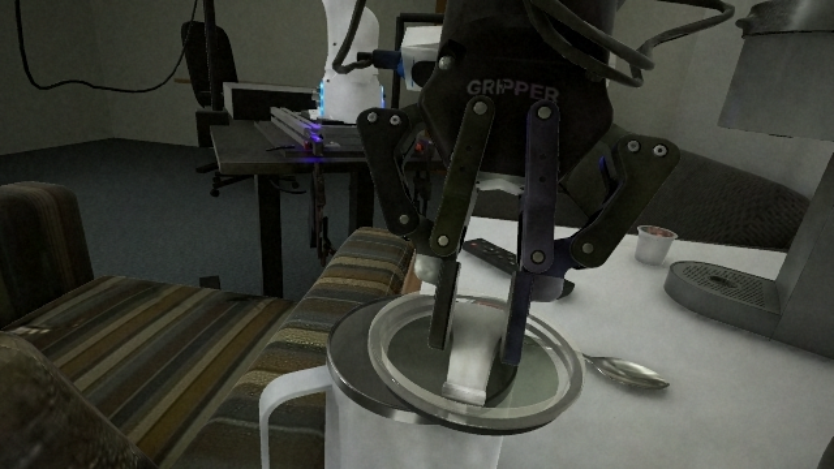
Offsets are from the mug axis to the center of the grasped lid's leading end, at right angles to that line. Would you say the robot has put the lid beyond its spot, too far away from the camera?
No
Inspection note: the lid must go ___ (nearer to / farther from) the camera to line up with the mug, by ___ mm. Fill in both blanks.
Farther from, 11.0 mm
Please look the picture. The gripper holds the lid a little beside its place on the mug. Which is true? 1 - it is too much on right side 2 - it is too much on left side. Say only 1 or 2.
1
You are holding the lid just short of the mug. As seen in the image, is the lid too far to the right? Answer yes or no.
Yes
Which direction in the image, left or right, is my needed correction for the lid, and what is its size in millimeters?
Left, 22.4 mm
